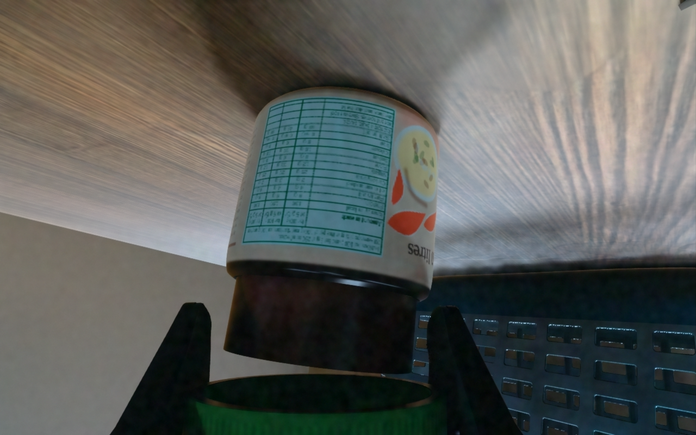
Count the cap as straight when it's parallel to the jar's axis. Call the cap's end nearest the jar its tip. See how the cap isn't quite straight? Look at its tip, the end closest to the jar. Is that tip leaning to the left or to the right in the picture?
Left

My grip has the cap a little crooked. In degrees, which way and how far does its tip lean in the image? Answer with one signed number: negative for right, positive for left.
6.3°

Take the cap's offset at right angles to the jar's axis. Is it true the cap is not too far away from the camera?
Yes

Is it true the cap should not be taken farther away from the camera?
No

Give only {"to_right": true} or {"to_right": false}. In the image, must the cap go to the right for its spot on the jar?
{"to_right": false}

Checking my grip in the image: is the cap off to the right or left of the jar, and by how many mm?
Right, 1.2 mm
